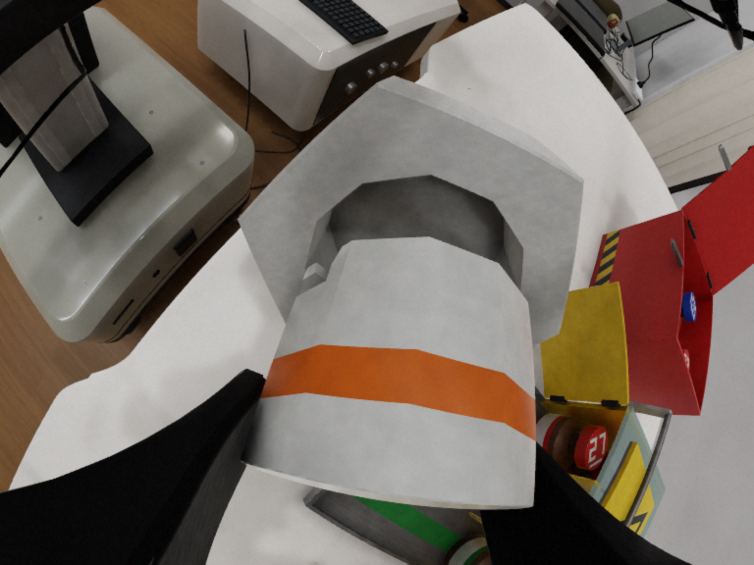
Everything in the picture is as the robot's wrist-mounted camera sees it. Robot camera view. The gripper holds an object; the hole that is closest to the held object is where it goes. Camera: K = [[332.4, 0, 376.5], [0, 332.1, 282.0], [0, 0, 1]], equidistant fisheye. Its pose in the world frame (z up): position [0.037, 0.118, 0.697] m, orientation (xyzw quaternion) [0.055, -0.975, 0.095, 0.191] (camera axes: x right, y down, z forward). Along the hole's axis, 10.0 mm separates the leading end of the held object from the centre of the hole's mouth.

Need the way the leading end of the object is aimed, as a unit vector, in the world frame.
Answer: [-0.27, -0.89, -0.36]
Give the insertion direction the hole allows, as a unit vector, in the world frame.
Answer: [-0.32, -0.77, -0.56]
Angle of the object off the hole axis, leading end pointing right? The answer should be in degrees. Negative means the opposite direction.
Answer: 3
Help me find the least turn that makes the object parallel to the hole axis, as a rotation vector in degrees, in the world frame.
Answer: [13, -2, -4]
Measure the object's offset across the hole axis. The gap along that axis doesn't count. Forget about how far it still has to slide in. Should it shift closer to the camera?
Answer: Yes
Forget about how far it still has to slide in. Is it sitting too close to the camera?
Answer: No
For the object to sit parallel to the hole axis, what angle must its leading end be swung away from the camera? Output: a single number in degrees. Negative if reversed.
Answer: 13
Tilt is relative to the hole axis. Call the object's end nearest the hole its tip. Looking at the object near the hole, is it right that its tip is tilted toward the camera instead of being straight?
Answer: Yes
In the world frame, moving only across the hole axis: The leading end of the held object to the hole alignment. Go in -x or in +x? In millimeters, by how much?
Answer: 2 mm +x
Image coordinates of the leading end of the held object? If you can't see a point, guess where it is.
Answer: (411, 319)
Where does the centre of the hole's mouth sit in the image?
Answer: (414, 282)
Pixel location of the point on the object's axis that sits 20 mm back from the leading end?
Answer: (402, 385)
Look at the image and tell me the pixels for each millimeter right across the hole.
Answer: 3.4
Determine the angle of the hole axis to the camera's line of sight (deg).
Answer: 38
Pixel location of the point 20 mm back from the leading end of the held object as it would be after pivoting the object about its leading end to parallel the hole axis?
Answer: (407, 377)
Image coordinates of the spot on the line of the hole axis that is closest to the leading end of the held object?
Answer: (412, 304)
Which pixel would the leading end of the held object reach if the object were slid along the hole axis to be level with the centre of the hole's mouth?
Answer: (413, 296)
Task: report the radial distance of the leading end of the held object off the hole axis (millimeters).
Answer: 5
